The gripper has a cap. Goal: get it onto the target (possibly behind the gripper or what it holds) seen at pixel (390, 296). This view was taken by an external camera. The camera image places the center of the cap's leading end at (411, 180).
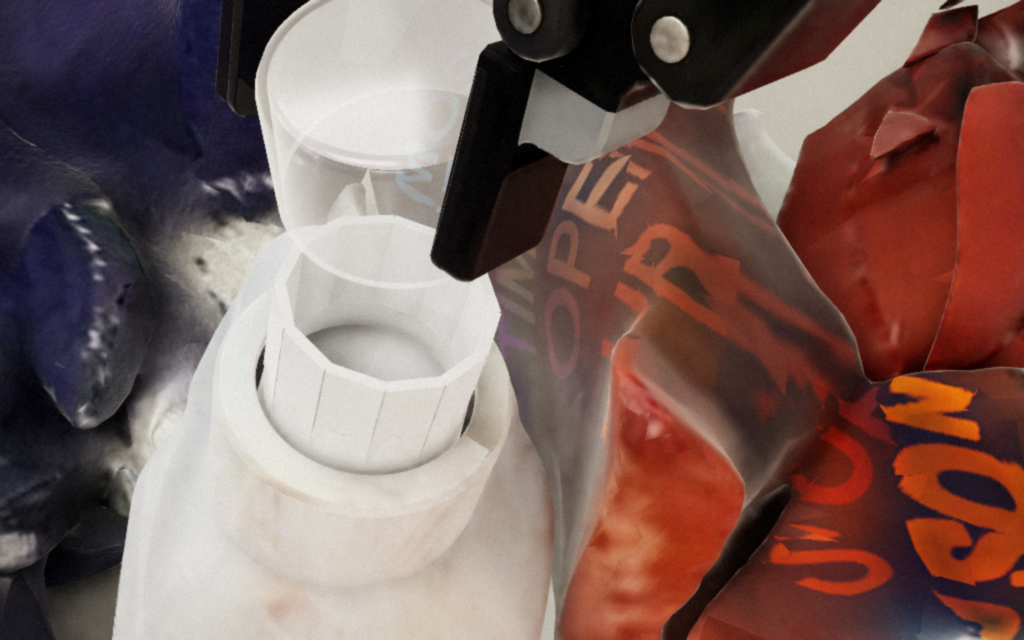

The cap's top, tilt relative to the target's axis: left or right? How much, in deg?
left, 14°
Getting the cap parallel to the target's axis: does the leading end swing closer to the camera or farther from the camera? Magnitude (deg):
closer, 7°
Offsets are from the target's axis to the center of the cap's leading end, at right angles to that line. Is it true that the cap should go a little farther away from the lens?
No
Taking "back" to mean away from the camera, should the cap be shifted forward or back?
forward
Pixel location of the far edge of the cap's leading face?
(432, 86)
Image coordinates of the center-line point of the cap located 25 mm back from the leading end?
(399, 69)
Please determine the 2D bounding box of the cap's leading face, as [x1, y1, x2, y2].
[277, 85, 545, 289]
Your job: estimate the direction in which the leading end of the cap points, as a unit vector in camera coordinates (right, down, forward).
[-0.01, 0.55, 0.83]
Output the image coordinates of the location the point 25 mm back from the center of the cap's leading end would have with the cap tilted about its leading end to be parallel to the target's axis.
(441, 63)
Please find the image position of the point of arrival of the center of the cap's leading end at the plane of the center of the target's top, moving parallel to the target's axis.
(395, 244)
